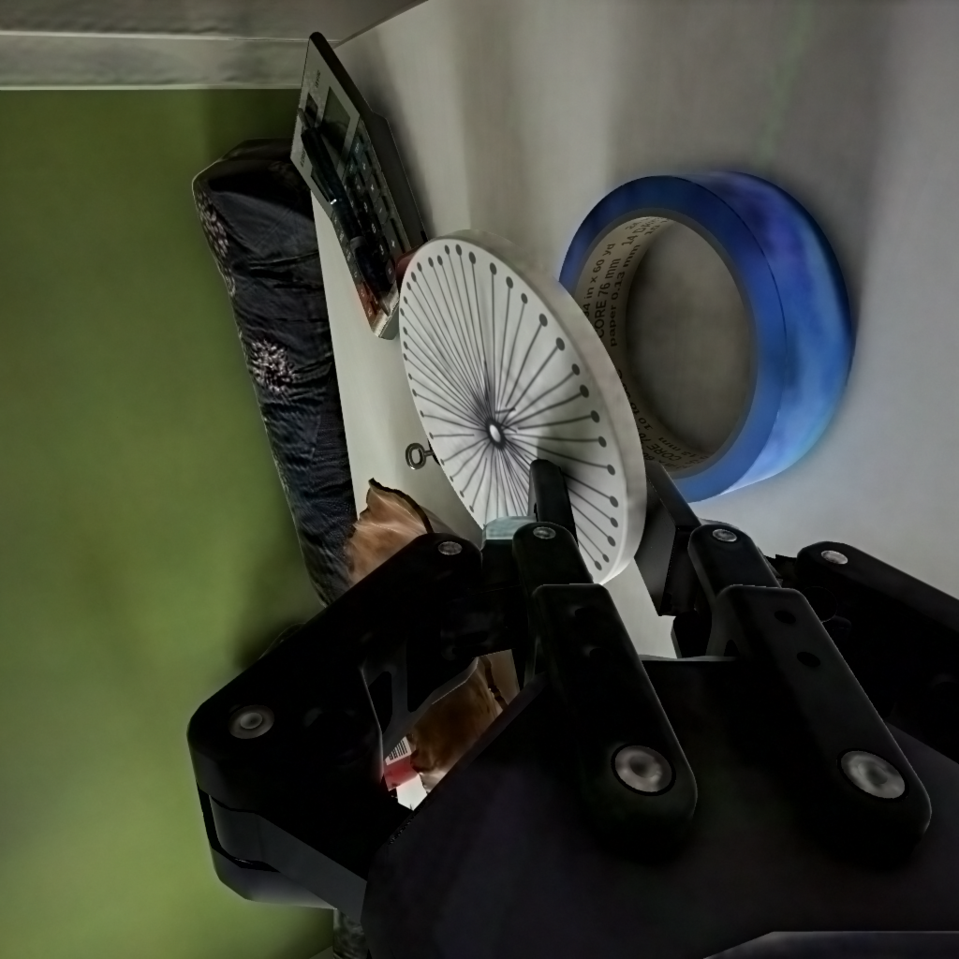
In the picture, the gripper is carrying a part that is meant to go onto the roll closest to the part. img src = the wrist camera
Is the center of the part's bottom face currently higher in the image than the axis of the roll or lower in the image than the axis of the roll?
lower
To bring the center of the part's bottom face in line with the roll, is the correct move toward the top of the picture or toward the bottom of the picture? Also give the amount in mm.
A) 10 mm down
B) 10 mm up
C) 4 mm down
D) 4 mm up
B
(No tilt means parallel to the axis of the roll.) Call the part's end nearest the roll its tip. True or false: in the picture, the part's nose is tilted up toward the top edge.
True
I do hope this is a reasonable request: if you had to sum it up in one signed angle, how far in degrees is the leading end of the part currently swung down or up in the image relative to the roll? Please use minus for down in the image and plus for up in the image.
+10°
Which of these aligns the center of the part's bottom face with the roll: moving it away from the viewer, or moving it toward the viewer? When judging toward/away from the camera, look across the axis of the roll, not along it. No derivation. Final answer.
toward
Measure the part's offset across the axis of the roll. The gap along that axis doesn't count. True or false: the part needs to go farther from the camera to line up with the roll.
False
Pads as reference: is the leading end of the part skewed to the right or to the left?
right
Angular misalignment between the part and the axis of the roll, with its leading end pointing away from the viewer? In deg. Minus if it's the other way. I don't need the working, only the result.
0
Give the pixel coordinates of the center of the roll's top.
(645, 350)
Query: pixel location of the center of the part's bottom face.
(515, 417)
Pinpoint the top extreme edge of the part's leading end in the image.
(443, 239)
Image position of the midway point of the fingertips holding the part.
(591, 493)
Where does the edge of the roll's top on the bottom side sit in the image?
(676, 505)
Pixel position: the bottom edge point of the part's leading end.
(579, 577)
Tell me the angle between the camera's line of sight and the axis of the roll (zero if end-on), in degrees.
49°
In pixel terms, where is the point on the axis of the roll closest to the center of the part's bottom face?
(518, 378)
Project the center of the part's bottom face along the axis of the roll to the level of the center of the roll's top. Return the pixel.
(638, 386)
